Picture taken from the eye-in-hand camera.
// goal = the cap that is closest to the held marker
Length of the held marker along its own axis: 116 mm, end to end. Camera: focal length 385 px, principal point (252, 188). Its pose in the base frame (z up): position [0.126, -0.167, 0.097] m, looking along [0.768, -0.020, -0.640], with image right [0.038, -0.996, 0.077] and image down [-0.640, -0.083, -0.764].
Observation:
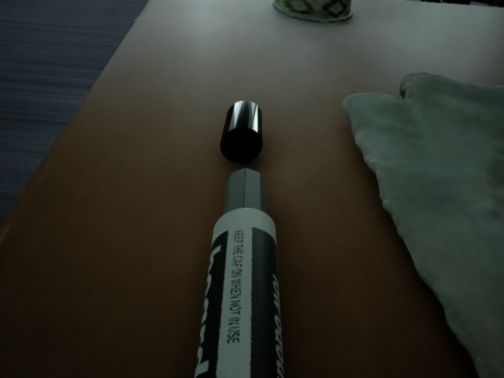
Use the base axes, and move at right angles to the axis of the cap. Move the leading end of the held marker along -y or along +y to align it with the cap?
+y
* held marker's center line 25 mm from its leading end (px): (244, 231)
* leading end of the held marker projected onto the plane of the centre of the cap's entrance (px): (249, 142)
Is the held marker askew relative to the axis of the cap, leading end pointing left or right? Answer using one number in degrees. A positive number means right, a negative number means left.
-1
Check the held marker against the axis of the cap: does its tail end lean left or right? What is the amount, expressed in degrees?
1 degree right
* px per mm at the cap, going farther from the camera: 2.1
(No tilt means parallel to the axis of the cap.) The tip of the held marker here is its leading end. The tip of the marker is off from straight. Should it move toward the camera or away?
toward
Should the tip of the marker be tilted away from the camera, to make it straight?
No
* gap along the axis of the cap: 26.6 mm
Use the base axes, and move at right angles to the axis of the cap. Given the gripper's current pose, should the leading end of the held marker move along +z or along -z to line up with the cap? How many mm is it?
2.0 mm -z
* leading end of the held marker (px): (246, 184)
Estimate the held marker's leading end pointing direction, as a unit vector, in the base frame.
[1.00, 0.02, -0.09]
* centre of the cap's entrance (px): (241, 146)
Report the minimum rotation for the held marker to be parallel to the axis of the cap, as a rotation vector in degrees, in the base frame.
[0, -5, -1]
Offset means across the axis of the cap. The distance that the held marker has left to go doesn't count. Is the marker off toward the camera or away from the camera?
toward the camera
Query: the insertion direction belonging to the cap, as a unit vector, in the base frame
[1.00, 0.00, 0.00]
